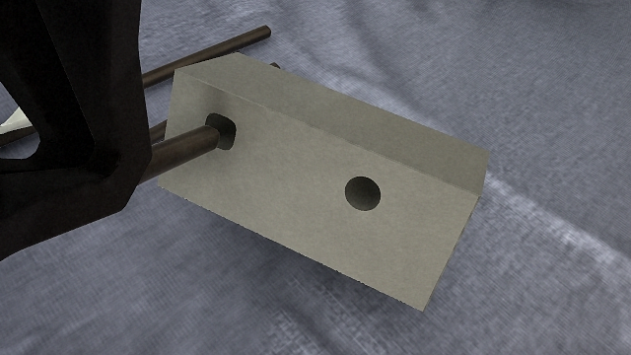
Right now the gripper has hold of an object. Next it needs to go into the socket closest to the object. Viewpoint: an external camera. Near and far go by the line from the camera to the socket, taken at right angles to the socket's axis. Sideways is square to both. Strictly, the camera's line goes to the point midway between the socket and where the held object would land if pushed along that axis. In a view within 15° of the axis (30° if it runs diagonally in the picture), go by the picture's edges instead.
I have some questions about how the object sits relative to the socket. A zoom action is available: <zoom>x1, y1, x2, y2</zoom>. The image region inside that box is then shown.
<zoom>150, 70, 270, 190</zoom>
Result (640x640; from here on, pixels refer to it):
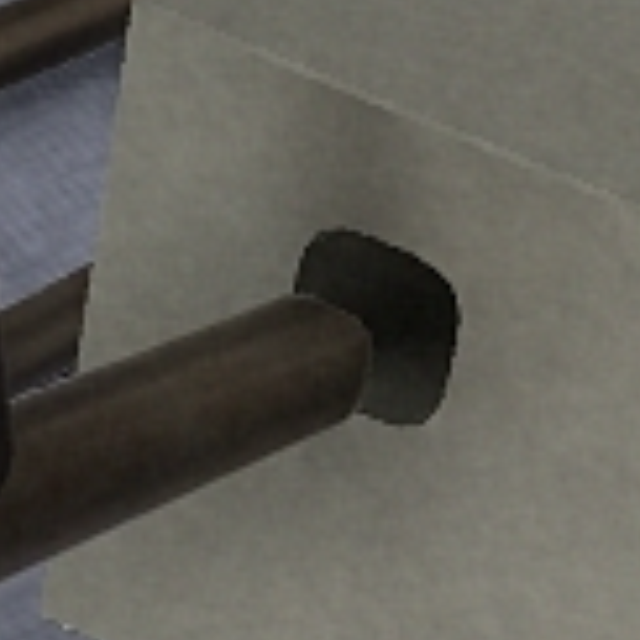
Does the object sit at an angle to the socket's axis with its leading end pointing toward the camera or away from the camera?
away
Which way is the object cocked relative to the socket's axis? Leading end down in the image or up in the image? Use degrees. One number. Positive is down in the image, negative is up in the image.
2
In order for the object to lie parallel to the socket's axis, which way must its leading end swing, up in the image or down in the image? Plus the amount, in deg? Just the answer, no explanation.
up, 2 degrees
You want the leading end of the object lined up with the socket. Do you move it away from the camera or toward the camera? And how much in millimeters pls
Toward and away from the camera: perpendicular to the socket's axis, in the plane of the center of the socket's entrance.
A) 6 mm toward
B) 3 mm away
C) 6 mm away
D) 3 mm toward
D
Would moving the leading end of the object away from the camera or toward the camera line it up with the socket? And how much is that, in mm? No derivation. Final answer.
toward, 3 mm
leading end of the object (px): x=323, y=354
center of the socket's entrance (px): x=371, y=328
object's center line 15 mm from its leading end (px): x=162, y=423
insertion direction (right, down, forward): [0.35, -0.35, 0.87]
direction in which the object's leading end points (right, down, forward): [0.33, -0.29, 0.90]
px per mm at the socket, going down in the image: 19.1
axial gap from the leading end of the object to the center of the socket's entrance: 1 mm
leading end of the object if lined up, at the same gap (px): x=358, y=335
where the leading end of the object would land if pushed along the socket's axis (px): x=337, y=347
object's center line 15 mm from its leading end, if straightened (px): x=158, y=440
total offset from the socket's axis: 3 mm
